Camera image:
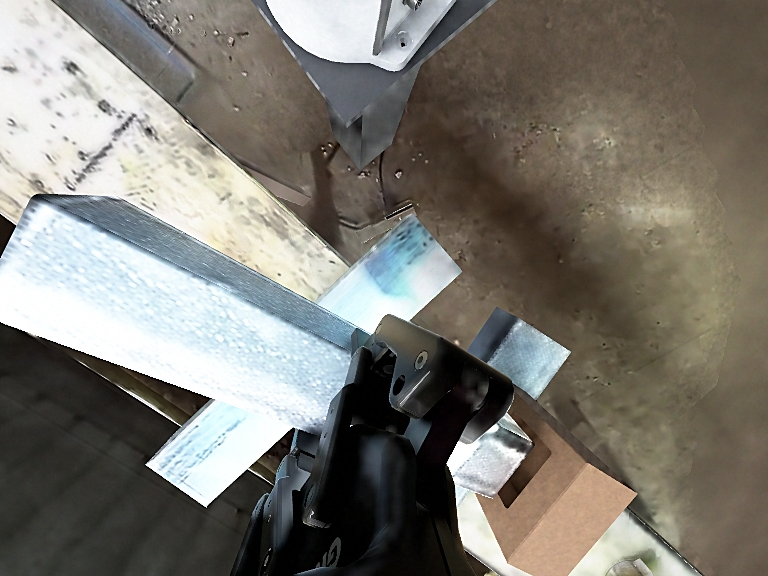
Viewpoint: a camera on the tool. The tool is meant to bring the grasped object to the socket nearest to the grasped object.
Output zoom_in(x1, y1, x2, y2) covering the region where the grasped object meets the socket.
zoom_in(300, 256, 620, 576)
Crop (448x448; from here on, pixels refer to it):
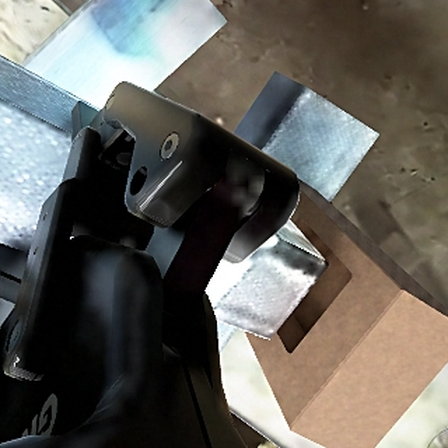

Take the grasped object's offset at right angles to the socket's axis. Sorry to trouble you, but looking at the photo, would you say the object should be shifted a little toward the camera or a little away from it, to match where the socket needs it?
toward

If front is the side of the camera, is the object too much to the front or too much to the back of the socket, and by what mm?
Too much to the back, 4.5 mm.

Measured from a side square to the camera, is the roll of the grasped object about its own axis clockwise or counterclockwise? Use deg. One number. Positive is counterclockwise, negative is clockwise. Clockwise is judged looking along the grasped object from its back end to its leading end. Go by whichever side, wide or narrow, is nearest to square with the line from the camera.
-27

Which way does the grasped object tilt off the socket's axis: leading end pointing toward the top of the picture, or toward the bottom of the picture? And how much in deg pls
4° up

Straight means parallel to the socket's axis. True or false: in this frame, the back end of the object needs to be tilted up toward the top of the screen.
True

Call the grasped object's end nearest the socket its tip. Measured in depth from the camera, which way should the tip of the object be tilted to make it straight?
Toward the camera

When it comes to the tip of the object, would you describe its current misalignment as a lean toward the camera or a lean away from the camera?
Away

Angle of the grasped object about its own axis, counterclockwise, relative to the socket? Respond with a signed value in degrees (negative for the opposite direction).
-1
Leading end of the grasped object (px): (270, 265)
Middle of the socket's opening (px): (295, 279)
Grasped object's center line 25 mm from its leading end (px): (240, 251)
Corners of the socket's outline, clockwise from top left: (299, 215), (354, 275), (289, 355), (248, 281)

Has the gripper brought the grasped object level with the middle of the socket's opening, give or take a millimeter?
No
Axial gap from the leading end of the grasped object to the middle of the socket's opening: 14.5 mm
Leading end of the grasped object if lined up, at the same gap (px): (275, 267)
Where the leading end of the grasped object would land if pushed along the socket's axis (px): (289, 276)
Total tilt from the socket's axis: 10°
